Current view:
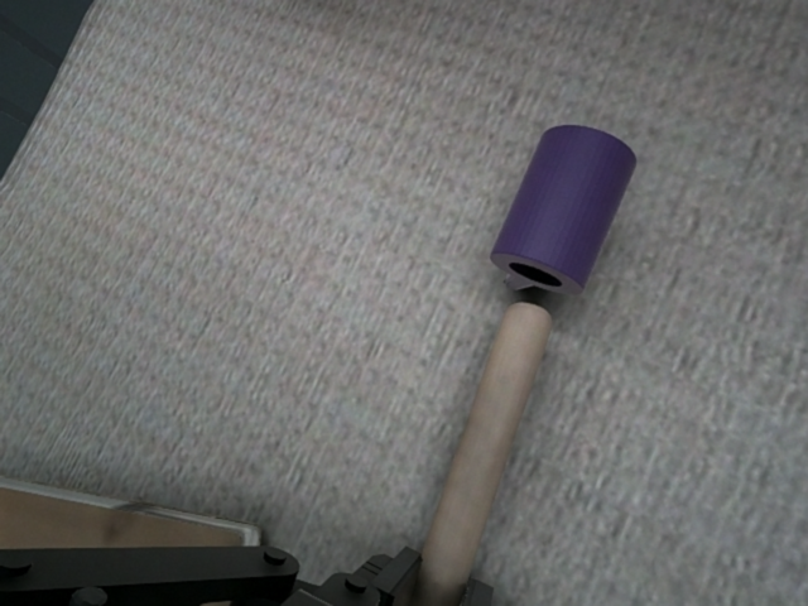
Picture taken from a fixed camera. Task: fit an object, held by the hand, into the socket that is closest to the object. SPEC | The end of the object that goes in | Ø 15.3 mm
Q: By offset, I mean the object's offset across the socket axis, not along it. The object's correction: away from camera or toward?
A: Toward the camera.
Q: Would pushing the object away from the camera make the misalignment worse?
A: Yes
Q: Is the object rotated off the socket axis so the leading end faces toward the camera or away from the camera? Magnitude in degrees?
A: Away, 1.5 deg
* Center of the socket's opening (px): (534, 274)
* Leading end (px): (532, 306)
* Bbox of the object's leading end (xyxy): [512, 299, 552, 313]
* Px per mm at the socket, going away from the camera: 0.8
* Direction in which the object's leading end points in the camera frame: [0.33, -0.94, 0.12]
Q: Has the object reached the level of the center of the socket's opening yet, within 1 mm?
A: No
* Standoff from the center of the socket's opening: 7.7 mm
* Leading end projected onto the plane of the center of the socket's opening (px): (542, 284)
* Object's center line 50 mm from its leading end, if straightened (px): (468, 457)
